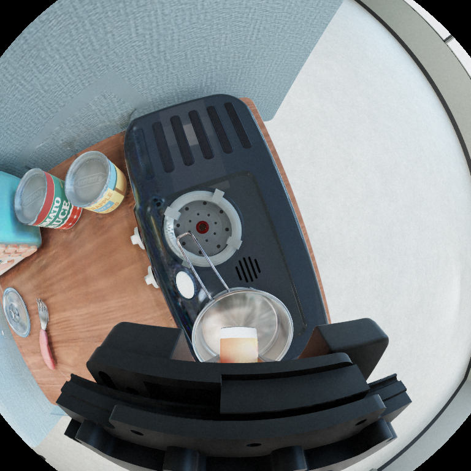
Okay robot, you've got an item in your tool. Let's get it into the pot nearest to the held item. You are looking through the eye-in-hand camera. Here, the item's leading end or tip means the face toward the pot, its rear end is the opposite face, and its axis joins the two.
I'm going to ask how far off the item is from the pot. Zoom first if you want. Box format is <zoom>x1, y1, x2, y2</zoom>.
<zoom>150, 250, 350, 450</zoom>
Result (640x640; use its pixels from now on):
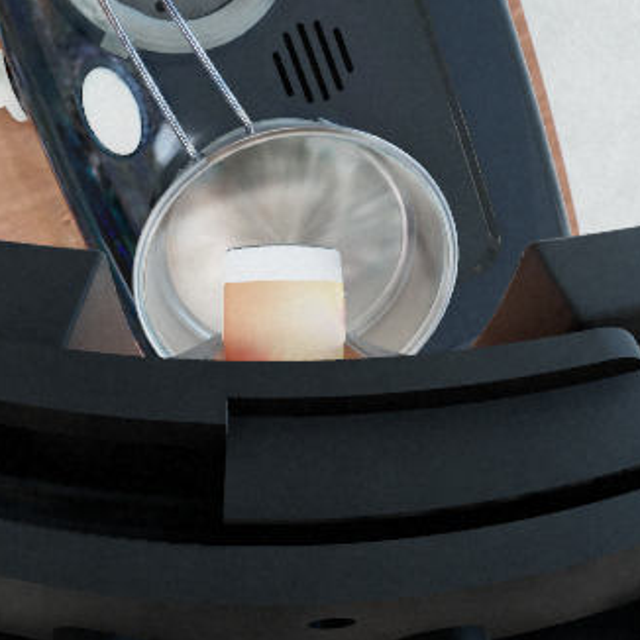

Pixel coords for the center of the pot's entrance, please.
(303, 284)

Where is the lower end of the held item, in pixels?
(280, 329)

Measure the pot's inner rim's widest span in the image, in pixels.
309 px

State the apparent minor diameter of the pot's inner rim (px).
263 px

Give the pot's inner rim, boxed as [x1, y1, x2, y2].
[144, 135, 448, 406]

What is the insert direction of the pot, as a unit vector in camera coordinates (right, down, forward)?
[-0.14, 0.04, 0.99]

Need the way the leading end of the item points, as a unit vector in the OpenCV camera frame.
[-0.02, -0.16, 0.99]

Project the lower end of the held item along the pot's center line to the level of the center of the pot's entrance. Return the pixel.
(268, 289)

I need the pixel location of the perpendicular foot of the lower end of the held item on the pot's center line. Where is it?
(320, 324)

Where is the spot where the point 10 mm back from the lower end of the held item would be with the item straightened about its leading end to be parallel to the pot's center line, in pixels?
(286, 349)

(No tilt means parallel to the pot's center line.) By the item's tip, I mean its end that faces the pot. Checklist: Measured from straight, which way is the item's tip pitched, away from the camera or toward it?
The tip is pitched 9° toward the camera.

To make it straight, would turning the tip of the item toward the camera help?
No

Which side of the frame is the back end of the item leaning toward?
Left

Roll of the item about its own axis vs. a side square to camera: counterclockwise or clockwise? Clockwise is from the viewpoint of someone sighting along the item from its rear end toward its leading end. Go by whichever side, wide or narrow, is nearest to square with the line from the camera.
clockwise
